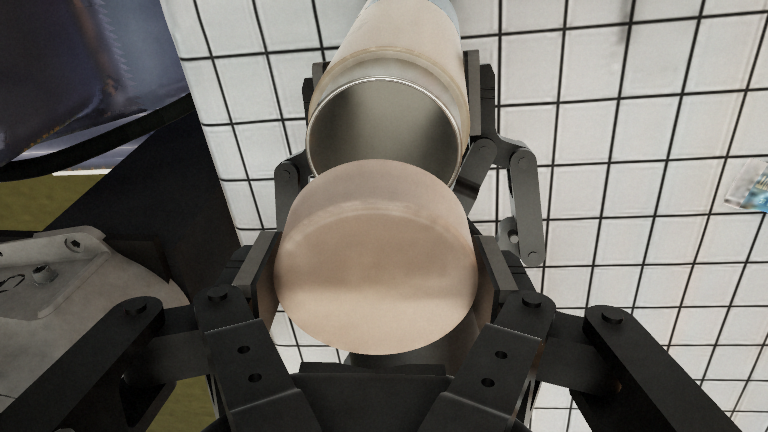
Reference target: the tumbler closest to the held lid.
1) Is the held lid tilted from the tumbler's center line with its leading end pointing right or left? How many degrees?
5.0 degrees left
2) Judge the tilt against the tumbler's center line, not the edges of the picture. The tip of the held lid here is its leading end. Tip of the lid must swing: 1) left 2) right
2
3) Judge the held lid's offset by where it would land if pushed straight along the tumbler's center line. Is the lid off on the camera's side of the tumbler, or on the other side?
the other side
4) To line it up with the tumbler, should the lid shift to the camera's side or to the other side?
the camera's side
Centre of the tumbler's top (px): [382, 153]
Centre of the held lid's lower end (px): [377, 238]
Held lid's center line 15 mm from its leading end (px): [376, 266]
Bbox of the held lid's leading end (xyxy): [286, 158, 468, 303]
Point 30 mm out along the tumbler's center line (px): [373, 198]
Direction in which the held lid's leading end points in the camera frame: [0.01, -0.57, 0.82]
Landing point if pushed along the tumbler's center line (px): [382, 209]
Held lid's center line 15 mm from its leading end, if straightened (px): [372, 265]
